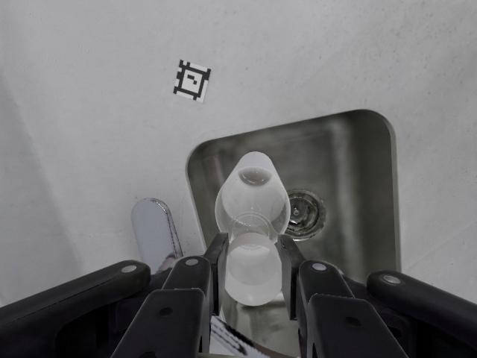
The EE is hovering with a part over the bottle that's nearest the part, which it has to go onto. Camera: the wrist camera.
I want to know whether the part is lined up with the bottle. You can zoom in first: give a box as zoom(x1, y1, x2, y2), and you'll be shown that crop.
zoom(190, 170, 330, 310)
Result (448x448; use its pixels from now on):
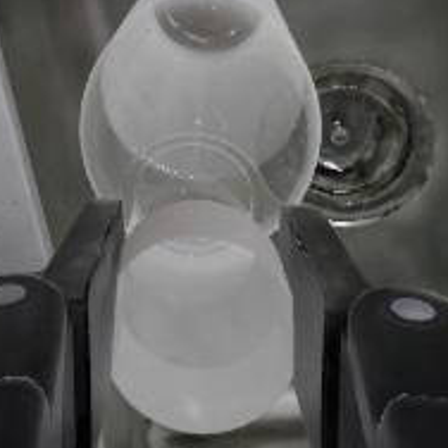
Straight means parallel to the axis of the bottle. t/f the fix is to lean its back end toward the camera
false
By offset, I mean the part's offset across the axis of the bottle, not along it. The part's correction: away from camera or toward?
Away from the camera.
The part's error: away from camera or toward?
Toward the camera.
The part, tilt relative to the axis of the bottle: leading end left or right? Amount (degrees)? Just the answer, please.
1 deg left
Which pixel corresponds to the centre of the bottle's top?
[192, 206]
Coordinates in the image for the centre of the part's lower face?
[198, 284]
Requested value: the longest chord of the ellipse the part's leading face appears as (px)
173
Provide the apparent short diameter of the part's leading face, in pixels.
167
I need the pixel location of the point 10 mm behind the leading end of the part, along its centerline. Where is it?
[198, 312]
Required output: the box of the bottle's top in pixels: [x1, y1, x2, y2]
[119, 136, 267, 271]
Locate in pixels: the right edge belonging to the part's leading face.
[285, 292]
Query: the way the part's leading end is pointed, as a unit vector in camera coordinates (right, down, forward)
[0.07, -0.03, 1.00]
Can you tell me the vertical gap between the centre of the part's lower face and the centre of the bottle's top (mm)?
32.6
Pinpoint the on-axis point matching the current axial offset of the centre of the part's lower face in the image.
[185, 298]
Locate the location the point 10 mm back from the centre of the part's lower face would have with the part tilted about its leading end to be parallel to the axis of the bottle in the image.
[197, 324]
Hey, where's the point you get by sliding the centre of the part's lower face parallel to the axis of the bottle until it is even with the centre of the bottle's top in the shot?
[202, 194]
